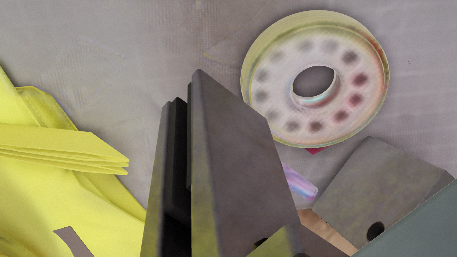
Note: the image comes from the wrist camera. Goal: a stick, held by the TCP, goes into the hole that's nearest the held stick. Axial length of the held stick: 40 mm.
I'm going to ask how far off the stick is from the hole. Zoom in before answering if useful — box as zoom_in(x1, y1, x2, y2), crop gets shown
zoom_in(270, 107, 420, 257)
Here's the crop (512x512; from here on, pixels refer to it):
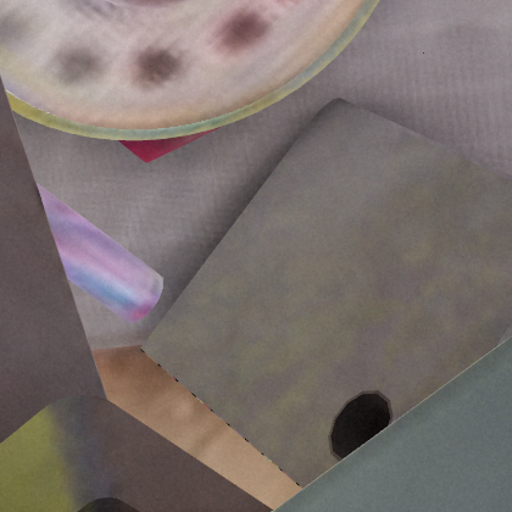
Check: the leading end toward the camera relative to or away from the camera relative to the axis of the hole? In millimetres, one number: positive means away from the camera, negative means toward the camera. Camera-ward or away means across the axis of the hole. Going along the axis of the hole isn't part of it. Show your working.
Leading end at (143, 298), hole at (360, 427)
Gap along the axis ≈ 36.6 mm
Pushed straight in, it lands at (367, 462)
Its miss has a component of 27.1 px toward the camera
Scale that way ≈ 6.46 px/mm
Offset = 27.1 / 6.46 = 4.2 mm
Answer: -4.2
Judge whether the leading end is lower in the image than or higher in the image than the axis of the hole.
lower
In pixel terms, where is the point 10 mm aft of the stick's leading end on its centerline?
(75, 248)
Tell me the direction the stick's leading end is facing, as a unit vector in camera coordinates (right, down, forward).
[0.75, 0.55, 0.37]
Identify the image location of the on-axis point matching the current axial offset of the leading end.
(140, 263)
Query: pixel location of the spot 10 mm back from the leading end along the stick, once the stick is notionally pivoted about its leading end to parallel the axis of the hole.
(75, 248)
